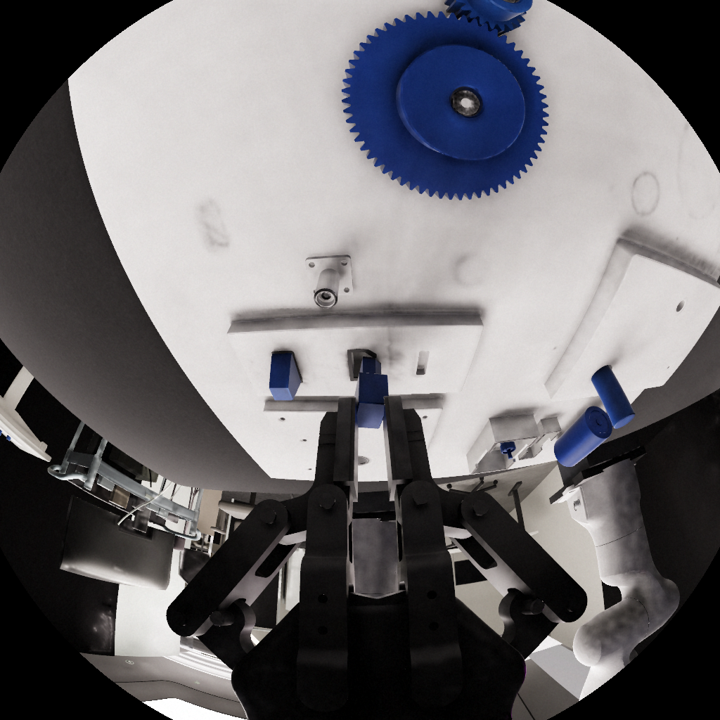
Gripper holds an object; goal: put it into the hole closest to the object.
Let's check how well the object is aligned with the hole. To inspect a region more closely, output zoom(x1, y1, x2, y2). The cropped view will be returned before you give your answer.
zoom(300, 320, 410, 430)
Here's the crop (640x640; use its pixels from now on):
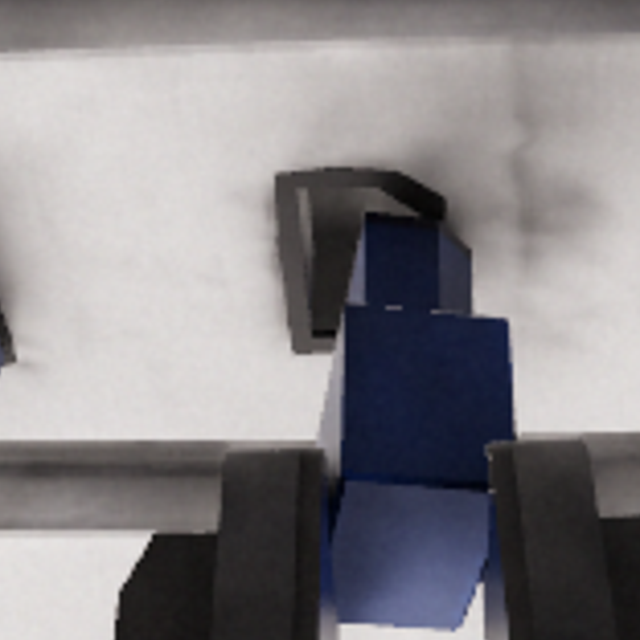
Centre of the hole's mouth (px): [363, 265]
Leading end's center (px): [404, 289]
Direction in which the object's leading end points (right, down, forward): [0.02, -0.74, 0.67]
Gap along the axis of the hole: 2 mm
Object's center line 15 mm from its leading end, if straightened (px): [406, 439]
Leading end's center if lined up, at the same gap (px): [363, 284]
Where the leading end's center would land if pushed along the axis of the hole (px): [403, 270]
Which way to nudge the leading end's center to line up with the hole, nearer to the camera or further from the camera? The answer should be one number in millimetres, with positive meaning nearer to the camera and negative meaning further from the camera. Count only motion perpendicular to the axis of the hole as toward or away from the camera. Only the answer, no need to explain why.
1
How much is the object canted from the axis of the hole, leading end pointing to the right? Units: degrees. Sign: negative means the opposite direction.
0
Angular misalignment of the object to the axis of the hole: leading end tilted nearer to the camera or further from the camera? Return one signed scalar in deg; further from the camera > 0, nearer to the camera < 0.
-1
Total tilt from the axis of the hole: 1 degree
